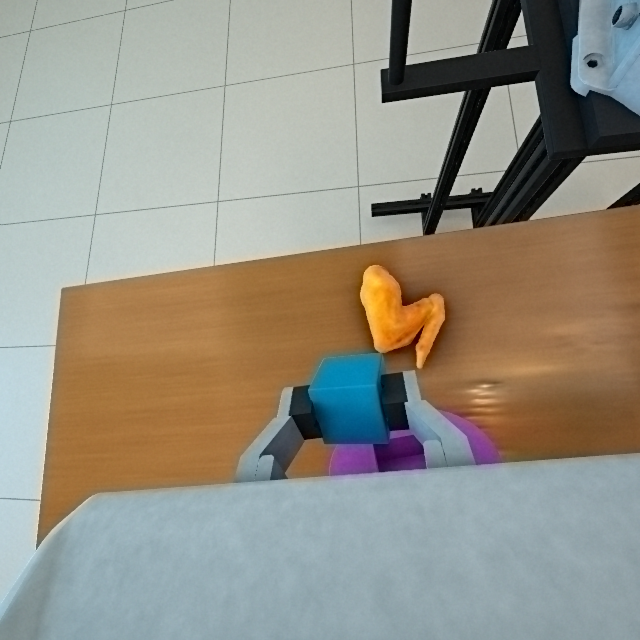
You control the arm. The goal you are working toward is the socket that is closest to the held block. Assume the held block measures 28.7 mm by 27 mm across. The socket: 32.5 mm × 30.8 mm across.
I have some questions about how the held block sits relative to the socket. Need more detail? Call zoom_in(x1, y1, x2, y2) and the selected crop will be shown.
zoom_in(250, 250, 510, 510)
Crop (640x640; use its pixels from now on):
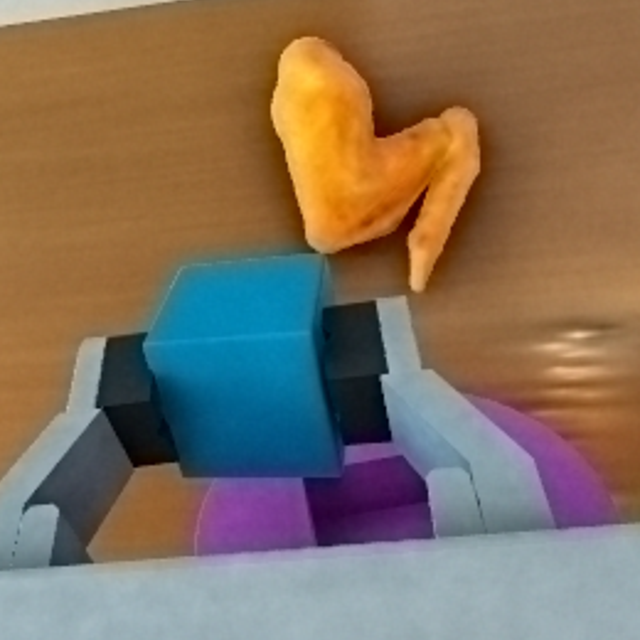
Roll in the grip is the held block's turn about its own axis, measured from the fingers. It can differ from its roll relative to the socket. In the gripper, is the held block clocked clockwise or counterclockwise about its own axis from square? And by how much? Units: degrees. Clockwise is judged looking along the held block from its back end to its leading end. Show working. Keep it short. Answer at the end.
Across its leading end, its midline runs from (198, 429) to (348, 425)
Square in the fingers, that would run from (196, 435) to (348, 419)
So it's rolled about 7° clockwise
Final answer: Clockwise, 7°
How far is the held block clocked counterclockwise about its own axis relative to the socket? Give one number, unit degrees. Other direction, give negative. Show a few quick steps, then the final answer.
Across its leading end, its midline runs from (198, 429) to (348, 425)
Matched to the socket, that would run from (196, 441) to (347, 413)
So it's rolled about 13° clockwise
Final answer: -13
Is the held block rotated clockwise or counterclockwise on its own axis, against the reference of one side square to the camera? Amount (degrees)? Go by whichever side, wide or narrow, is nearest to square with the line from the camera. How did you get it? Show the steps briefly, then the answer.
Across its leading end, its midline runs from (198, 429) to (348, 425)
Square to the camera, that would run from (196, 445) to (346, 410)
So it's rolled about 17° clockwise
Final answer: Clockwise, 17°
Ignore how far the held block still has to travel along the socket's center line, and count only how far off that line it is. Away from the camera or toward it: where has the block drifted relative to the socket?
Toward it
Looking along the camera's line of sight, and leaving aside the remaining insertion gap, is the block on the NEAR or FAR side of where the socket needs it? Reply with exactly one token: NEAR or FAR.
NEAR
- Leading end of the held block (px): (271, 427)
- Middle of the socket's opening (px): (391, 513)
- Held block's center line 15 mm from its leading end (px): (254, 360)
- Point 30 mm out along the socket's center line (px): (367, 389)
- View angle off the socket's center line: 45°
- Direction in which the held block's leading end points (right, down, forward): [0.24, 0.91, 0.32]
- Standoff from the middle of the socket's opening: 26.9 mm
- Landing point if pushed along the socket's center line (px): (298, 536)
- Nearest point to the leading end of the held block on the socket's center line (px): (369, 402)
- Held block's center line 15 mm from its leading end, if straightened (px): (254, 360)
